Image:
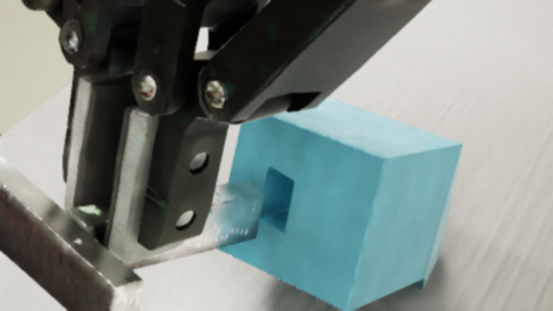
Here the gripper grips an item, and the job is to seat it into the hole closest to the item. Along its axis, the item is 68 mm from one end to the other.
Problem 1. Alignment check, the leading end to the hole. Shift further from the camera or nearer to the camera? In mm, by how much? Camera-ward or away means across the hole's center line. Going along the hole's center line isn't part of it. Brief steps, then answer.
Leading end at [251, 208], hole at [276, 199]
Gap along the axis ≈ 7.1 mm
Pushed straight in, it lands at [266, 205]
Its miss has a component of 11.1 px further from the camera
Scale that way ≈ 2.97 px/mm
Offset = 11.1 / 2.97 = 3.7 mm
Answer: 3.7 mm nearer
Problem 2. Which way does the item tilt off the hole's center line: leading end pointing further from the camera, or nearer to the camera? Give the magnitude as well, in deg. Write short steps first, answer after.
Leading end at [251, 208]
50 mm back along its center line: [103, 238]
If it were straight, that would be at [119, 238]
The difference has a component of 16.2 px further from the camera
At about 3.15 px/mm, that's 16.2 / 3.15 = 5.1 mm
Its tail end leans asin(5.1 / 50) = 6° that way, so its leading end points nearer to the camera
Answer: 6° nearer
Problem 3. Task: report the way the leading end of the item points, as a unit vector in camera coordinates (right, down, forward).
[0.65, -0.09, 0.75]
